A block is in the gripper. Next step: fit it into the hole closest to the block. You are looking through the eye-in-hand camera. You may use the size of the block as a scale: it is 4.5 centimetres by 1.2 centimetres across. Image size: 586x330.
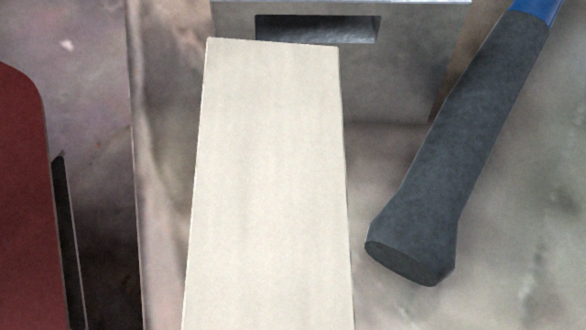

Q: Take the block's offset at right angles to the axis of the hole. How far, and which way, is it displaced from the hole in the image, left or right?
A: 17 mm left
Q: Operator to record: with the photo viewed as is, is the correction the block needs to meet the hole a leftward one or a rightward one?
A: Rightward
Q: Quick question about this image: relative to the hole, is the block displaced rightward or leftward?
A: It's displaced leftward.
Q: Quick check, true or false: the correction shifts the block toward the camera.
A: False
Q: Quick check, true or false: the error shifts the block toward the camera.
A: True
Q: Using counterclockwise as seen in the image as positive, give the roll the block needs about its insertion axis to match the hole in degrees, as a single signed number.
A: 5
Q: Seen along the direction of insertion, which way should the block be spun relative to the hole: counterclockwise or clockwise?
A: It should be spun counterclockwise.
